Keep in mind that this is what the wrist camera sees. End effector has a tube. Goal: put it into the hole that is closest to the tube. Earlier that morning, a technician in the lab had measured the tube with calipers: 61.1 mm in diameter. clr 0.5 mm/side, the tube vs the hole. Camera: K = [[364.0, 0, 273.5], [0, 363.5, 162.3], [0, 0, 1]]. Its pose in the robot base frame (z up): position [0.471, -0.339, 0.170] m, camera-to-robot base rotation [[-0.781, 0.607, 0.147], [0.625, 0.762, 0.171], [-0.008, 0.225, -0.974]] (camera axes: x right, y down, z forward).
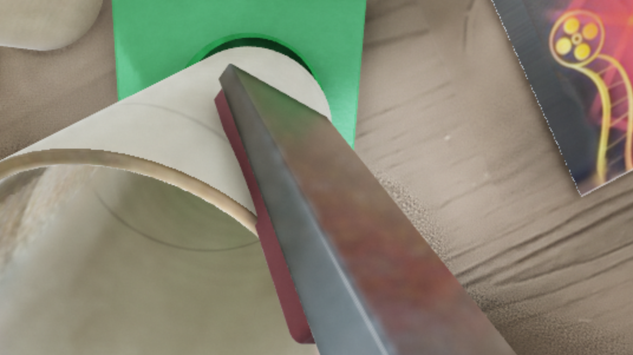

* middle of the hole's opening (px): (249, 113)
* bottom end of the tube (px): (251, 129)
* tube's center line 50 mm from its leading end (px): (215, 191)
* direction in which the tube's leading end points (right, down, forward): [0.14, -0.41, 0.90]
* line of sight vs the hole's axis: 7°
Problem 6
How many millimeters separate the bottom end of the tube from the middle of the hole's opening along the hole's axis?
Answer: Unclear when looking along the axis: about 0 to 14 mm. A side view would help.
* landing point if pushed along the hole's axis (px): (253, 126)
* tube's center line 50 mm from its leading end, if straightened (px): (238, 155)
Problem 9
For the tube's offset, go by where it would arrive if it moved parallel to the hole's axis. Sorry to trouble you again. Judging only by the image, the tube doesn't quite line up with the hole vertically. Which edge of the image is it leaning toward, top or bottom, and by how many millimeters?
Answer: Bottom, 5 mm
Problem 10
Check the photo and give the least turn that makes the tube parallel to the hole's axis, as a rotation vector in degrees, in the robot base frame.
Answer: [4, -13, 0]
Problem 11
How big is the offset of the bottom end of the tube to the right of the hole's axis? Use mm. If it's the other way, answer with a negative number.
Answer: +1
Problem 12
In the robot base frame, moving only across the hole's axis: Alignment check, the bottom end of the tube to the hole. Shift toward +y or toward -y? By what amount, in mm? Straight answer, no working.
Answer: -y, 5 mm
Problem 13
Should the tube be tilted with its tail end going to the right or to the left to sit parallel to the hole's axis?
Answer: right
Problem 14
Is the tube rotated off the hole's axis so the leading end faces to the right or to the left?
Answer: right
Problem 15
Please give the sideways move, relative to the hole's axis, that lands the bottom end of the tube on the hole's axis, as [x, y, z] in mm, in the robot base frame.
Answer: [-2.2, -5.0, 0.0]
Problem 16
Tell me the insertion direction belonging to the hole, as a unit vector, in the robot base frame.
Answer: [0.00, 0.00, -1.00]
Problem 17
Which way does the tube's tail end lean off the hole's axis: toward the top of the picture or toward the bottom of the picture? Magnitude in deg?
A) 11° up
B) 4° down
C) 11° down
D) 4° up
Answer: C
